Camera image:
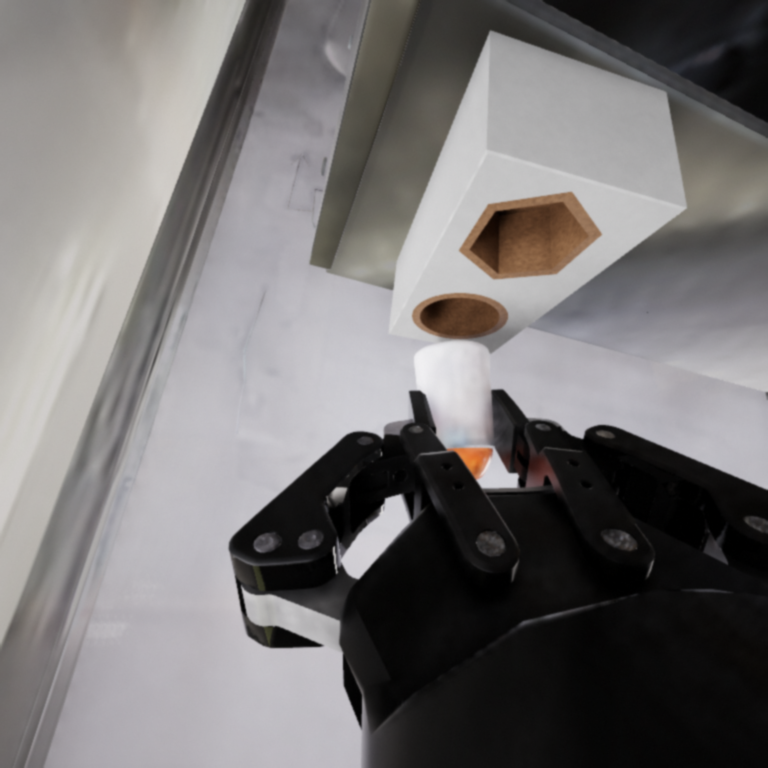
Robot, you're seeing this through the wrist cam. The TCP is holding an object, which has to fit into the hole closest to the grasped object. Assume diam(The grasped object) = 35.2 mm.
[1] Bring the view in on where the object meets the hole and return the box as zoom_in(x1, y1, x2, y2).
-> zoom_in(350, 270, 620, 540)
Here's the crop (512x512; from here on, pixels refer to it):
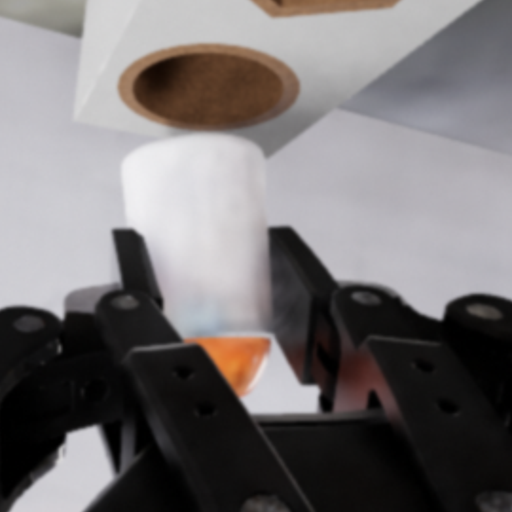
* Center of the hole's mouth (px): (206, 92)
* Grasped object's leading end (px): (190, 155)
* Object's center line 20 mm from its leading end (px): (196, 233)
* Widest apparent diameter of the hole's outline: 151 px
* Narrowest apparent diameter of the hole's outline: 72 px
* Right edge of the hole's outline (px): (282, 94)
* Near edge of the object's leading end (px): (192, 131)
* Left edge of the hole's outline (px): (132, 90)
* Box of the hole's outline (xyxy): [132, 52, 283, 124]
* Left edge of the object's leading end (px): (121, 161)
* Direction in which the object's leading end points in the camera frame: [-0.03, -0.97, 0.25]
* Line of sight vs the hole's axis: 61°
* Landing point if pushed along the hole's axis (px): (193, 106)
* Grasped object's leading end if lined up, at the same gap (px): (203, 143)

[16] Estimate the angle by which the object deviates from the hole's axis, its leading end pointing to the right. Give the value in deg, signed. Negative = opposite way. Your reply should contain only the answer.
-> -7

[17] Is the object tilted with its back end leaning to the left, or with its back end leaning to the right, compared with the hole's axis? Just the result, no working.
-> Right

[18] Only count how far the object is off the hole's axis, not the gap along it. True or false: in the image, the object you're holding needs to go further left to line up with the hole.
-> False

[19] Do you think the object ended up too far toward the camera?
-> No

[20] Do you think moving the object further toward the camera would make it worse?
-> No
